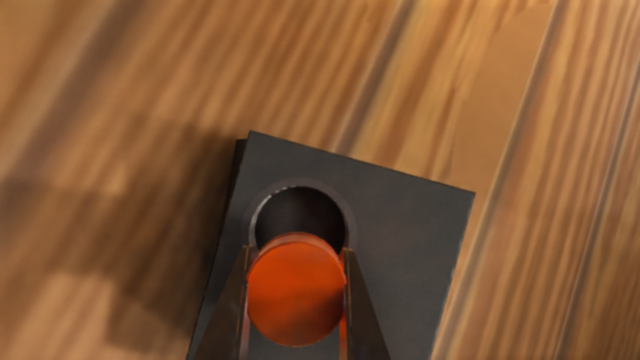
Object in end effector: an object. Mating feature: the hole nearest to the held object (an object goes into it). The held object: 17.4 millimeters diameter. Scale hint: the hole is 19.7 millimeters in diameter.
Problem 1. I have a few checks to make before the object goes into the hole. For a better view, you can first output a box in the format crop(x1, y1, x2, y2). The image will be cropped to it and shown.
crop(130, 90, 400, 360)
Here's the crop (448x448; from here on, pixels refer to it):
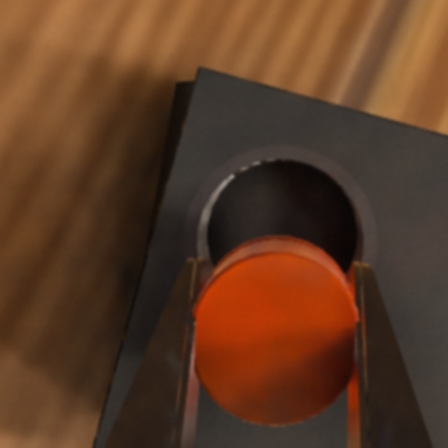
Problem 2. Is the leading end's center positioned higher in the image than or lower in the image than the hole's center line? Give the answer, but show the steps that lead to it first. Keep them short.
Leading end at [277, 312], hole at [280, 242]
Gap along the axis ≈ 5.3 mm
Pushed straight in, it lands at [278, 306]
Its miss has a component of 64.0 px down in the image
Scale that way ≈ 8.44 px/mm
Offset = 64.0 / 8.44 = 7.6 mm
Final answer: lower
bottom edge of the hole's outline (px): [280, 325]
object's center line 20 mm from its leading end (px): [275, 334]
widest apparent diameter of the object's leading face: 154 px
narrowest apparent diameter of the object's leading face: 152 px
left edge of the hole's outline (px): [196, 242]
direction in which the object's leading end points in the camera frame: [-0.03, 0.04, 1.00]
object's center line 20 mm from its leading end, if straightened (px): [273, 339]
